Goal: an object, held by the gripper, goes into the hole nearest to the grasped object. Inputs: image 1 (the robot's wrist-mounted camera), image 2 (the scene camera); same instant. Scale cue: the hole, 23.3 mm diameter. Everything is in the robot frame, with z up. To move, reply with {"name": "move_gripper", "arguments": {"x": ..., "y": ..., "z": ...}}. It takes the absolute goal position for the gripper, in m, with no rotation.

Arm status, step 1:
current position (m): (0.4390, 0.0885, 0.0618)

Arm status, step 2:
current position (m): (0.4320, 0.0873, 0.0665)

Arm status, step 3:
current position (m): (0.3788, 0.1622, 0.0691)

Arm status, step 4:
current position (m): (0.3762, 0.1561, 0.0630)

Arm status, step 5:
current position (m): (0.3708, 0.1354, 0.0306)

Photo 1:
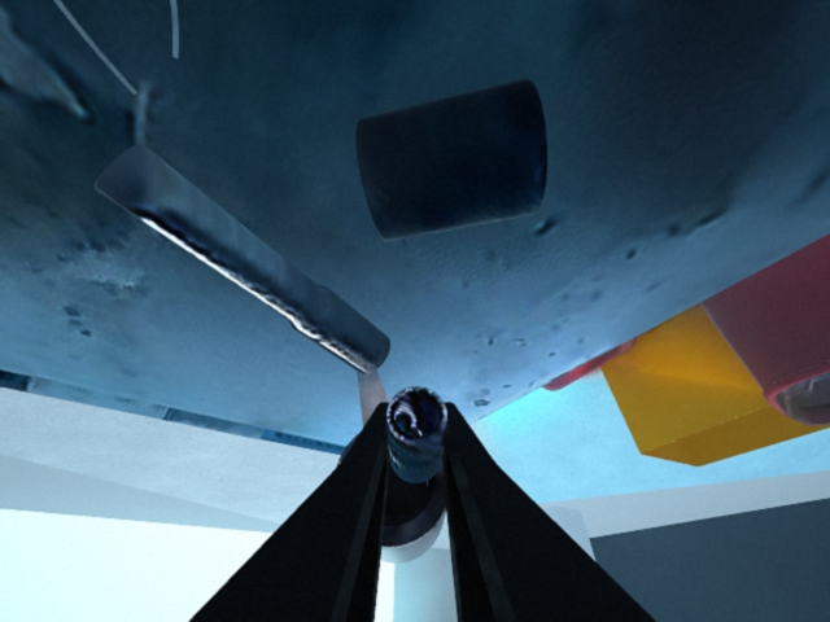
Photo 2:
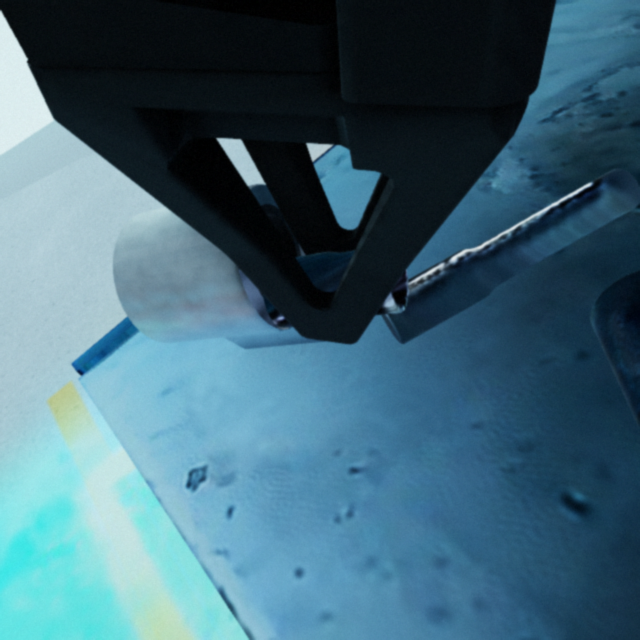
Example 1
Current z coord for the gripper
0.0306
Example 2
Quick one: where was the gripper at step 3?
(0.3788, 0.1622, 0.0691)
